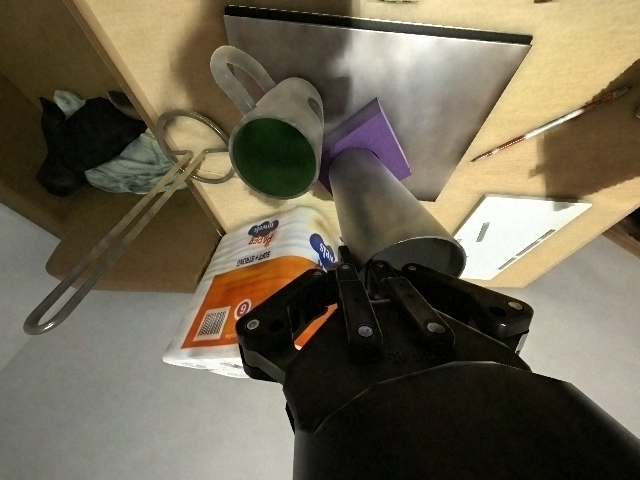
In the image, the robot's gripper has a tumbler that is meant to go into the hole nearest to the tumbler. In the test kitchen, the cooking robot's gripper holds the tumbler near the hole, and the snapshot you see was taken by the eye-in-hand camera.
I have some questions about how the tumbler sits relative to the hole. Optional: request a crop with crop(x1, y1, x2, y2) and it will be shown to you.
crop(220, 70, 500, 350)
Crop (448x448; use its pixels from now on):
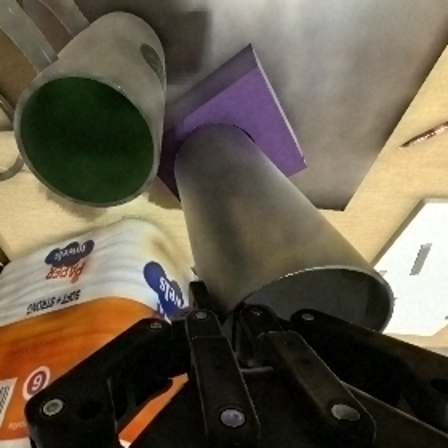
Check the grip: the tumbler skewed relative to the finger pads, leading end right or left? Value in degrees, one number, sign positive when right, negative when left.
-2
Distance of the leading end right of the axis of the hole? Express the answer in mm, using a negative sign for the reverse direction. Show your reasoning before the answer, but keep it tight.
Leading end at [213, 165], hole at [216, 163]
Gap along the axis ≈ 10.5 mm
Pushed straight in, it lands at [213, 158]
Its miss has a component of 2.2 px left
Scale that way ≈ 1.11 px/mm
Offset = 2.2 / 1.11 = 2.0 mm
Answer: -2.0
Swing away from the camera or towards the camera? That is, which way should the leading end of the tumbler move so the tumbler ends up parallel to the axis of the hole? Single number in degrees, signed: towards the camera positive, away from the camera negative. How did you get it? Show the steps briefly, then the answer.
Leading end at [213, 165]
50 mm back along its center line: [227, 190]
If it were straight, that would be at [216, 200]
The difference has a component of 7.5 px towards the camera
At about 1.04 px/mm, that's 7.5 / 1.04 = 7.2 mm
Its tail end leans asin(7.2 / 50) = 8° that way, so its leading end points away from the camera
Answer: 8
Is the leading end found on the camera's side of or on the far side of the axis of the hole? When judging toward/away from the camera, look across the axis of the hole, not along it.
camera's side
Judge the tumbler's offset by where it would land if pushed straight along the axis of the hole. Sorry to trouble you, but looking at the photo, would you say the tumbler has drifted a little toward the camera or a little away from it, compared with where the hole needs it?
toward
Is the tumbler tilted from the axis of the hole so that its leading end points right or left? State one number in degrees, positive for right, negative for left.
-10
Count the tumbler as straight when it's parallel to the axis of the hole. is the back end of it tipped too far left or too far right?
right
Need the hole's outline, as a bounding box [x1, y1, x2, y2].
[175, 123, 257, 196]
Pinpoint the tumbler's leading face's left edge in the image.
[174, 172]
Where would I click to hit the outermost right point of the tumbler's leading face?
[253, 157]
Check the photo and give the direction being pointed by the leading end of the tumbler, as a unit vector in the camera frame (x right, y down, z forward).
[-0.08, -0.64, 0.76]
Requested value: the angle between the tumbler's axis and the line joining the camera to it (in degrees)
26
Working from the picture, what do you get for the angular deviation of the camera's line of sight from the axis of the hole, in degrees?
32
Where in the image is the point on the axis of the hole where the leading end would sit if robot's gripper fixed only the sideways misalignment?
[216, 169]
